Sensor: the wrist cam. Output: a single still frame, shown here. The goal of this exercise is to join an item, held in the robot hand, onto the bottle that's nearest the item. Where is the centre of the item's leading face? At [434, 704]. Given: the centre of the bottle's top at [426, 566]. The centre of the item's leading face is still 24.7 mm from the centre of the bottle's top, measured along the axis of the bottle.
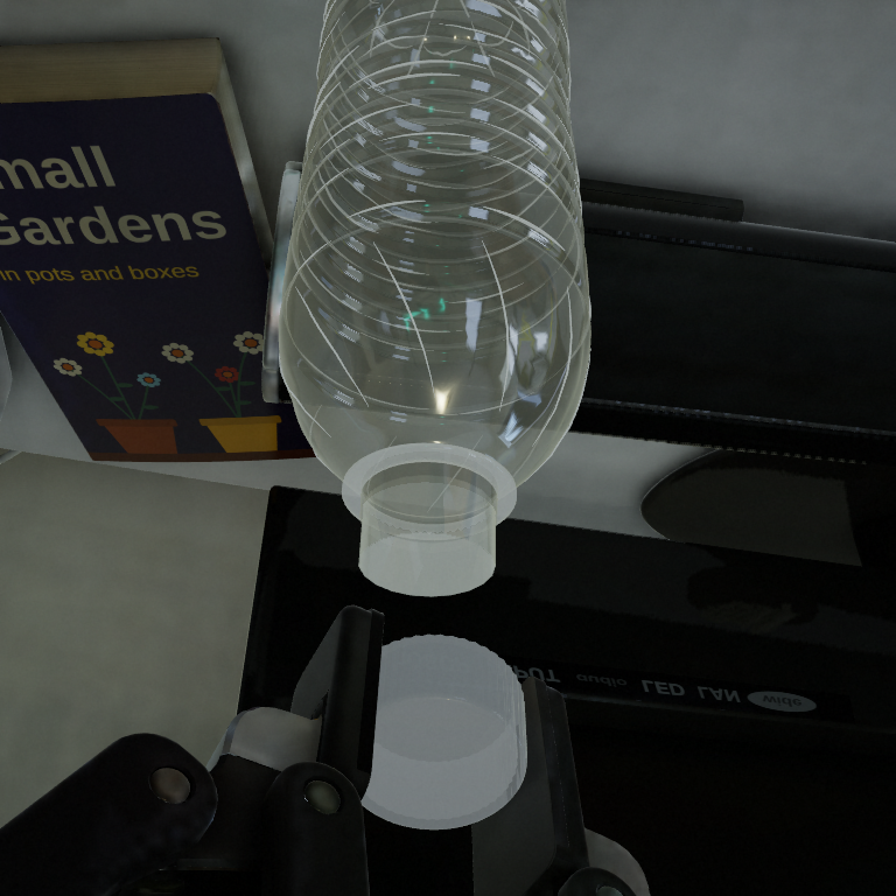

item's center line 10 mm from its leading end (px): [433, 750]
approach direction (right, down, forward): [0.02, -0.82, 0.57]
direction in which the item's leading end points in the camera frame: [0.01, -0.48, 0.88]
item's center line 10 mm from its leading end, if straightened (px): [432, 766]
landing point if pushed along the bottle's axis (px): [438, 568]
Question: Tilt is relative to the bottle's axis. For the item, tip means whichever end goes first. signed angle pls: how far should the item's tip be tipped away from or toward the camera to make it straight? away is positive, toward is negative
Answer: -27°
